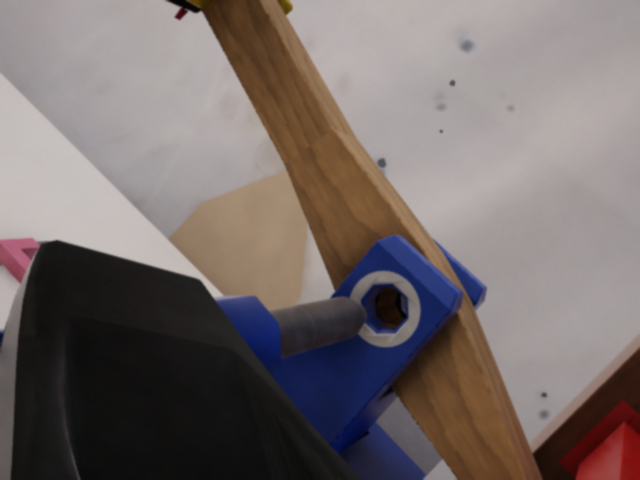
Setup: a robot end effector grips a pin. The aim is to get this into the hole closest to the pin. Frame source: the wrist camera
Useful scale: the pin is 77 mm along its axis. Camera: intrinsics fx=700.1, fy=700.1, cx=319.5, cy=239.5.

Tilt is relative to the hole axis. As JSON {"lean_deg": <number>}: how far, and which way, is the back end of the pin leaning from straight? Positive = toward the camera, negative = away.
{"lean_deg": -7.7}
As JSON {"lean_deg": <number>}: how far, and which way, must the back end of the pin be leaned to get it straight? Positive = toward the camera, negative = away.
{"lean_deg": 7.7}
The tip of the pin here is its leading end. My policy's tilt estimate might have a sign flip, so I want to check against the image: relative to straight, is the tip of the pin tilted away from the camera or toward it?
The tip is tilted toward the camera.
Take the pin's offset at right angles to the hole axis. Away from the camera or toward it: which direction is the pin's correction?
Toward the camera.
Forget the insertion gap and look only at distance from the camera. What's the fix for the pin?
Move it toward the camera.
